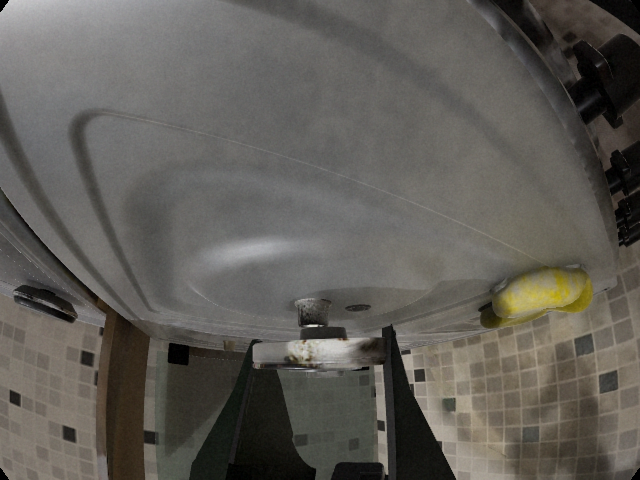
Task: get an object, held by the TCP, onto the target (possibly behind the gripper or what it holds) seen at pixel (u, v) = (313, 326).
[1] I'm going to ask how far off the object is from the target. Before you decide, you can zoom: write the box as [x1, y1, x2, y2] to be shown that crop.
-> [260, 290, 360, 390]
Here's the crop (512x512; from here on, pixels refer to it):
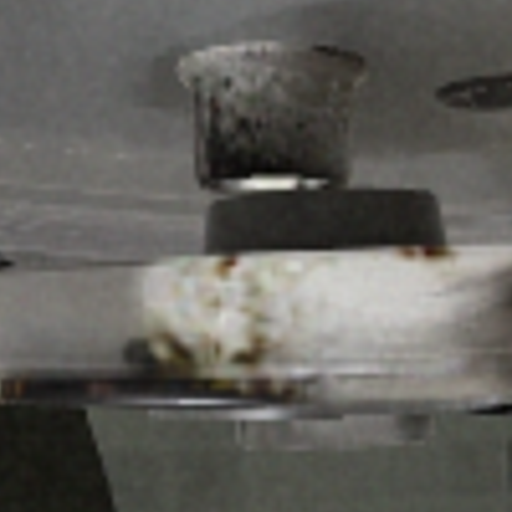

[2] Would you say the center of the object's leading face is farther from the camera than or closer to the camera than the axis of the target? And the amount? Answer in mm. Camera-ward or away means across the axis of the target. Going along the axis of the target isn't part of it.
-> Unclear from this view: somewhere between 14.0 mm closer and 0.0 mm. A closer look or another angle would help.

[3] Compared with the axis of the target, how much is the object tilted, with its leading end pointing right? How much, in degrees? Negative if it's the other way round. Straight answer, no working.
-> -1.1

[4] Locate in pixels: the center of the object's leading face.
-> (322, 204)

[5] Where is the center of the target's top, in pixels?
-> (274, 187)

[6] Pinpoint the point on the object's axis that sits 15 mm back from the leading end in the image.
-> (329, 360)

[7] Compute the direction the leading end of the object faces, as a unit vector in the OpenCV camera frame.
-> [-0.04, -0.89, 0.45]

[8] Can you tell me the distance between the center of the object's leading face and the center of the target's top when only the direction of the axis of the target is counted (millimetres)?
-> 2.3

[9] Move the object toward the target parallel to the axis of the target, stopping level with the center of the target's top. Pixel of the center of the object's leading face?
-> (322, 180)

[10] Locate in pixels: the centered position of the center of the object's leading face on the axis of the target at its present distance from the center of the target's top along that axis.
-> (274, 209)
